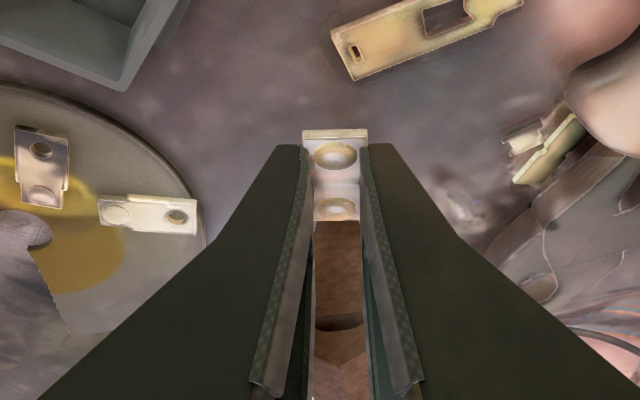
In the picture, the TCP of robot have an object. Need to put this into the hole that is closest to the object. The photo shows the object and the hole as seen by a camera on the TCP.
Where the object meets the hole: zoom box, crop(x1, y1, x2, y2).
crop(200, 40, 510, 350)
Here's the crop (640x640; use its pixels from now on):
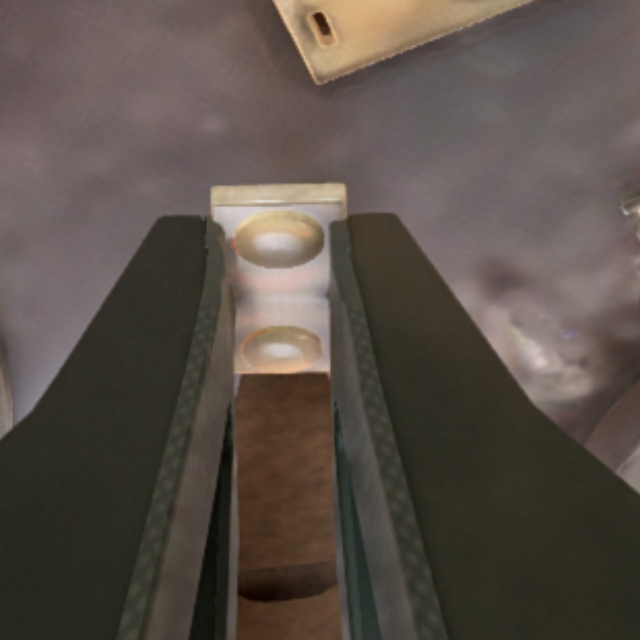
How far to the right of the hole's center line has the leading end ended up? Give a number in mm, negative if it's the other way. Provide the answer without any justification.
5
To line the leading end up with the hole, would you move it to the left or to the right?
Left
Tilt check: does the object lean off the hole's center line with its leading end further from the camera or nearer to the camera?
Further
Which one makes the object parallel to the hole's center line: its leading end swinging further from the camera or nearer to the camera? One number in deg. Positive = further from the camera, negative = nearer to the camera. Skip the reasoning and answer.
-13
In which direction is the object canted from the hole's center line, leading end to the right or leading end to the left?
Left
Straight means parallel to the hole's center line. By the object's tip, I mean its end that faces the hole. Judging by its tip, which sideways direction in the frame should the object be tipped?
Right
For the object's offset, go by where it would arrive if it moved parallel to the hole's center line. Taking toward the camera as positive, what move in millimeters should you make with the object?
3 mm
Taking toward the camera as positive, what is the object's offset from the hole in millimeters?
-3 mm
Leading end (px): [282, 370]
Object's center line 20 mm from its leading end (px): [279, 226]
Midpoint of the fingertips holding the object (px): [279, 279]
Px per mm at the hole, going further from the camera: 8.7
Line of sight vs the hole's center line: 36°
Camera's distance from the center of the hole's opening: 14.2 cm
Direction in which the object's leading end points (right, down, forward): [0.03, 0.55, 0.84]
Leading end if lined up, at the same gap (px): [235, 411]
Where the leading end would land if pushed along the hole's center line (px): [327, 544]
